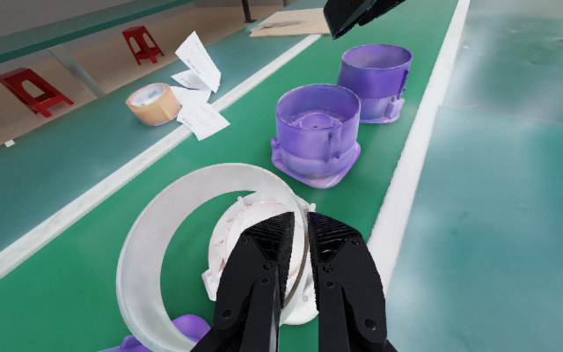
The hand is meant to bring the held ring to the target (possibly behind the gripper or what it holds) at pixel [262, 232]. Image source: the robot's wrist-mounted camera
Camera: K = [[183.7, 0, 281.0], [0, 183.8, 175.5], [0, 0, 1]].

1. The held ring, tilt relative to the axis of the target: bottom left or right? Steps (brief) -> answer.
Bottom at (234, 251)
30 mm back along its center line: (224, 241)
If it were straight, that would be at (221, 239)
The difference has a component of 3.1 px right
At about 1.32 px/mm, that's 3.1 / 1.32 = 2.3 mm
Its back end leans asin(2.3 / 30) = 4° that way, so its bottom points left
=> Left
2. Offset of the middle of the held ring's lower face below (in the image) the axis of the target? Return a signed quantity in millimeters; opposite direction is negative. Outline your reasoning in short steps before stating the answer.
Bottom at (234, 251), target at (262, 232)
Gap along the axis ≈ 16.7 mm
Pushed straight on, it lands at (240, 257)
Its miss has a component of 24.2 px down in the image
Scale that way ≈ 1.06 px/mm
Offset = 24.2 / 1.06 = 22.8 mm
=> 22.8
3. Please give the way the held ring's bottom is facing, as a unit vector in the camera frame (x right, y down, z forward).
[0.04, 0.58, 0.81]
